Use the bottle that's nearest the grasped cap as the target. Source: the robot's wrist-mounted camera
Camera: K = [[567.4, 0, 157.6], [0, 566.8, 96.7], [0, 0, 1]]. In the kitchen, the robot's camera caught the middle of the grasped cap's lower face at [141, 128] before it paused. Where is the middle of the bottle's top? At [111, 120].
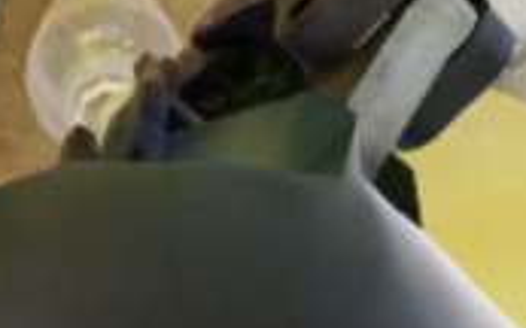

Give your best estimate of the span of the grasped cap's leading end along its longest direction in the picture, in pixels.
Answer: 91 px

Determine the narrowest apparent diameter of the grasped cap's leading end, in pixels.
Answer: 83 px

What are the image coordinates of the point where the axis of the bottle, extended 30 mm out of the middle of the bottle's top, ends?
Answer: [114, 160]

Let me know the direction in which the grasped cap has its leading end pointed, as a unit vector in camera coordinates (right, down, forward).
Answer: [-0.11, -0.33, 0.94]

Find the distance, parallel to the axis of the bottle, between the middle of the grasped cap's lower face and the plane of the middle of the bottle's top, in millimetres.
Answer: Hard to tell from this far: roughly 2 to 21 mm. A closer look would settle it.

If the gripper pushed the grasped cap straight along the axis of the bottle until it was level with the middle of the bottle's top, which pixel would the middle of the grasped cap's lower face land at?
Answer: [139, 121]

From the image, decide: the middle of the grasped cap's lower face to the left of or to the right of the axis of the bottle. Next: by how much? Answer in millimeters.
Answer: right, 8.9 mm

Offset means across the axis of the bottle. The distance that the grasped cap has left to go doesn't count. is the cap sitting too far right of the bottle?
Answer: yes

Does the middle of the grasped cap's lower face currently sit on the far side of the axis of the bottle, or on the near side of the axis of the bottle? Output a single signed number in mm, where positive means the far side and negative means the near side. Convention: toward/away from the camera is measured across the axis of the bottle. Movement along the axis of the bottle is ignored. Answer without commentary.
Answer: +1.8

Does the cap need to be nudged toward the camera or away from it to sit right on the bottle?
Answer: Toward it

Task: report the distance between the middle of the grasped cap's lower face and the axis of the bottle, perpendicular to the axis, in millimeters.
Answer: 9.1 mm
